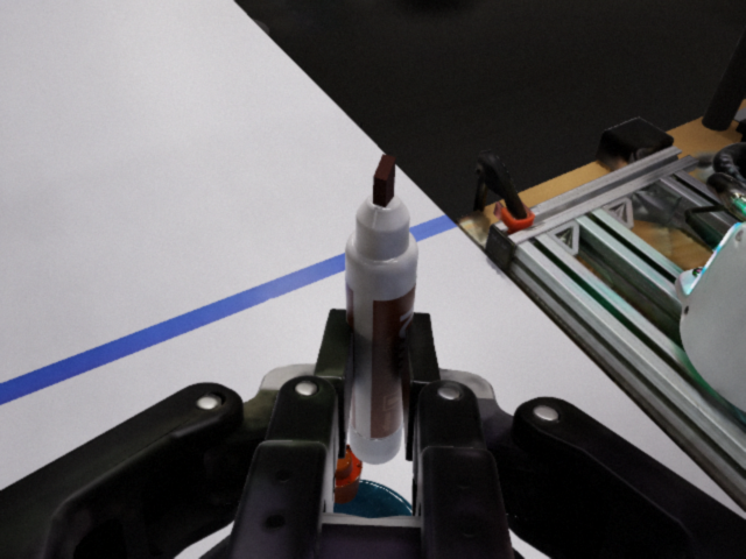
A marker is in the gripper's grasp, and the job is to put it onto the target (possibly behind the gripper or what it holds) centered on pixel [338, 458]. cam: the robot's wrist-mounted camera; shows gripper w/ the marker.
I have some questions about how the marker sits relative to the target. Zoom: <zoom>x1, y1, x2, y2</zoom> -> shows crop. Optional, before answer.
<zoom>260, 369, 450, 559</zoom>
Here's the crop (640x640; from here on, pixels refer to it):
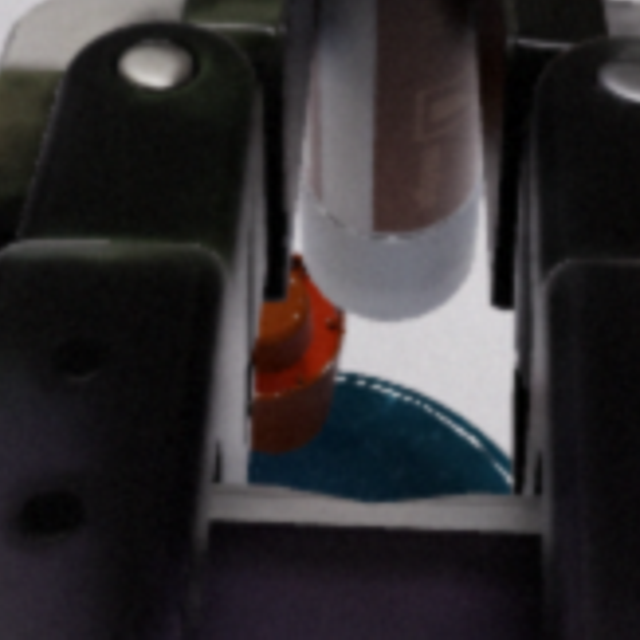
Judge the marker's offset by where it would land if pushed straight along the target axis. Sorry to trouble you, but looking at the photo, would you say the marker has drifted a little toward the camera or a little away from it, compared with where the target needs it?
toward
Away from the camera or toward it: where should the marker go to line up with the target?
Away from it
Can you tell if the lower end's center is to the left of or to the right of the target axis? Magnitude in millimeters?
right, 14 mm
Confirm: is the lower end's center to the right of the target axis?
yes
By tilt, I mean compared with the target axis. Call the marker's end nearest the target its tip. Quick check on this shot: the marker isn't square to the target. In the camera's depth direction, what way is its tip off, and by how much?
Toward the camera, 2°
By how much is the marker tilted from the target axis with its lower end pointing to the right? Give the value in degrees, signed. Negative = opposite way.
-1
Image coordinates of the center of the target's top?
[265, 300]
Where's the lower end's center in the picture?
[388, 241]
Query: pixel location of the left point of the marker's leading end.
[300, 246]
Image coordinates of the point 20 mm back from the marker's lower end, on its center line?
[392, 136]
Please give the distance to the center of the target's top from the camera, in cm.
23.7 cm
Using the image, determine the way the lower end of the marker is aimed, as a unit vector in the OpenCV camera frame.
[-0.01, 0.70, 0.71]
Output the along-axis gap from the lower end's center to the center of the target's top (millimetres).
31 mm
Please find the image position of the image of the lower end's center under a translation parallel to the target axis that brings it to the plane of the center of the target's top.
[388, 368]
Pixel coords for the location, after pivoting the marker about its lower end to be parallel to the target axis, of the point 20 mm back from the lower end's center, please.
[388, 141]
